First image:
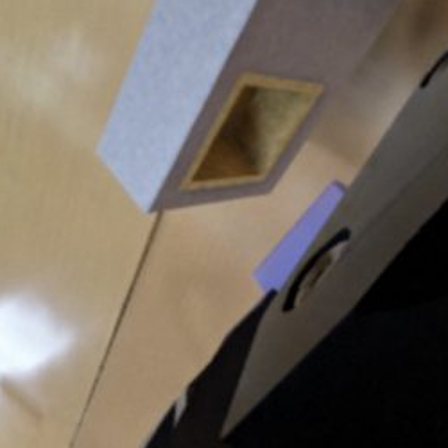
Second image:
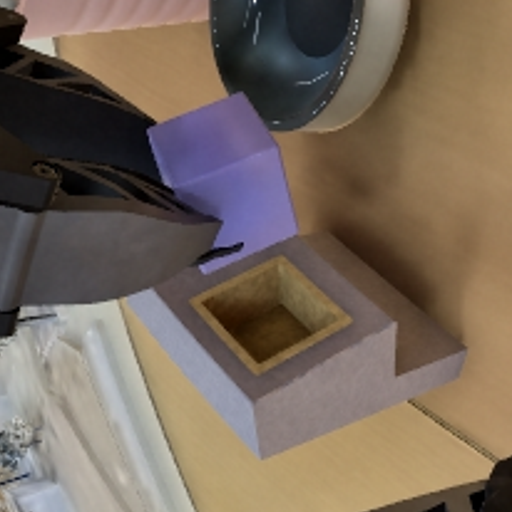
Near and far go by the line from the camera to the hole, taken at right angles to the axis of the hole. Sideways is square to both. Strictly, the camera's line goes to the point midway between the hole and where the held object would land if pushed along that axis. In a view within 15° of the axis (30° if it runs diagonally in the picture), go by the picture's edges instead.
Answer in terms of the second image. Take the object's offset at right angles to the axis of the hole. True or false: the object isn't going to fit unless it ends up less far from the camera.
False
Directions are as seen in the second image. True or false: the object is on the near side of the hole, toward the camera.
True
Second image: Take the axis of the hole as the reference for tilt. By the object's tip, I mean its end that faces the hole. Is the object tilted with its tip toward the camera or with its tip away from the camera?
It's tilted 2.0° with its tip away from the camera.
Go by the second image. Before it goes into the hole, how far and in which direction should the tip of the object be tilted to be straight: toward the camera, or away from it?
2.0° toward the camera
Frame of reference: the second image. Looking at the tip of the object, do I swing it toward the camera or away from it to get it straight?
Toward
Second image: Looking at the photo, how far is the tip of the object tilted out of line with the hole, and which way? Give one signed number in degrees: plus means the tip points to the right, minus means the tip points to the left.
10.6°
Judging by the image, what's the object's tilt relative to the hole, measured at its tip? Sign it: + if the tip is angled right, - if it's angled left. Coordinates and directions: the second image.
10.6°
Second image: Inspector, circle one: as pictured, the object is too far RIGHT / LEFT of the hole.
Left
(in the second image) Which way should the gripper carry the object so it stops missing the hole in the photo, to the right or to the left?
It should carry it to the right.
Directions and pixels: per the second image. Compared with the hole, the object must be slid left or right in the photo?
Right
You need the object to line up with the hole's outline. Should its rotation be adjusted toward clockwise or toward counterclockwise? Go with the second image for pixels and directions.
It should be adjusted toward counterclockwise.
